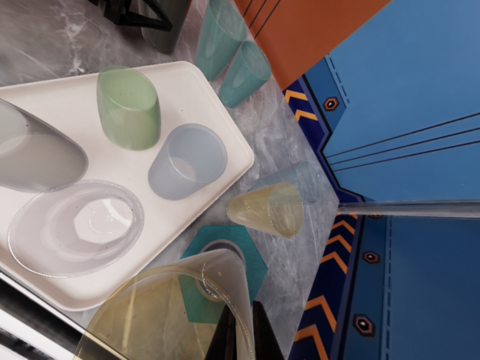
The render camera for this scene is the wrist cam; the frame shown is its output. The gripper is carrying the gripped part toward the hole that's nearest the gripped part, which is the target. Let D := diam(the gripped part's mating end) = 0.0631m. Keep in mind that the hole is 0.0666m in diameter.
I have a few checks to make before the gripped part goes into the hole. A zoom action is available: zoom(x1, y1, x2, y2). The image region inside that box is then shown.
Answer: zoom(130, 170, 320, 360)
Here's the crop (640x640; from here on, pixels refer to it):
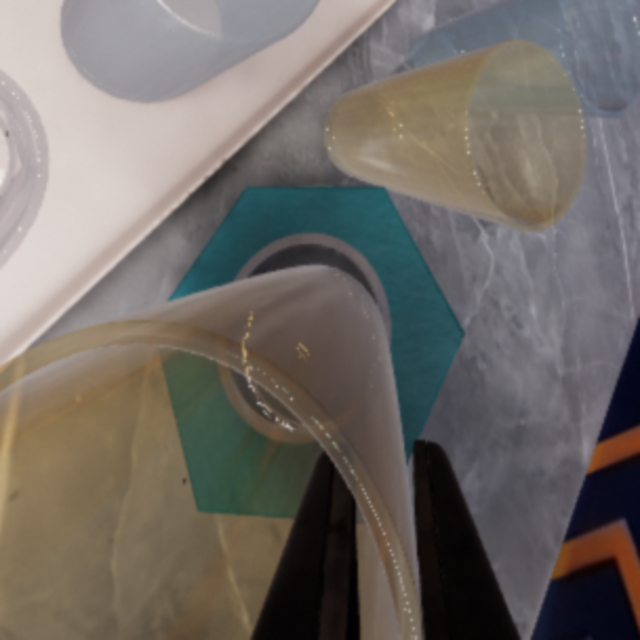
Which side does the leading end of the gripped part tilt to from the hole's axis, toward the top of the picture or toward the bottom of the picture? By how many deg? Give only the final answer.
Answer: 13 degrees up
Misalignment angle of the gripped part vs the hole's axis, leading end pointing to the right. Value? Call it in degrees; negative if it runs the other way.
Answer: -1
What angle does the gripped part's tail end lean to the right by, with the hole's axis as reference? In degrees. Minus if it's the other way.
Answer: 1
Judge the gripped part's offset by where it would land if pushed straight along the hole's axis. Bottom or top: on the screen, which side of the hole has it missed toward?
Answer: bottom
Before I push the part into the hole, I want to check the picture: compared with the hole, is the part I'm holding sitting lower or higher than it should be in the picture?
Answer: lower
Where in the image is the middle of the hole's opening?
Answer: (302, 328)
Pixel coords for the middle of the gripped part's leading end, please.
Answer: (313, 344)
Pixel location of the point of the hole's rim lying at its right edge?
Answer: (379, 328)
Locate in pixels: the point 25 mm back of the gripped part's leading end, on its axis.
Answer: (299, 367)
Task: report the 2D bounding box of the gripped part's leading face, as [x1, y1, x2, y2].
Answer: [242, 264, 387, 433]
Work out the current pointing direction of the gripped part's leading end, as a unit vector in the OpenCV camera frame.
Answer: [0.09, 0.30, 0.95]
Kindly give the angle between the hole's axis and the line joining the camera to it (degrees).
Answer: 13
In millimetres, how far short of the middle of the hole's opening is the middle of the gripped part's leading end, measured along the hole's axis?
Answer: Can't tell exactly from nearly end-on: roughly 6 to 31 mm. A side view would help.
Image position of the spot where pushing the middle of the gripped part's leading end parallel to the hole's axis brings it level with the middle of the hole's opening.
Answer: (318, 343)
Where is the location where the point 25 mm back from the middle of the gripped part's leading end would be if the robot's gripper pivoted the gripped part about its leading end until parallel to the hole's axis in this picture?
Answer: (299, 348)
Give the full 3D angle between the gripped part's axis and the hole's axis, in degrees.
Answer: 13
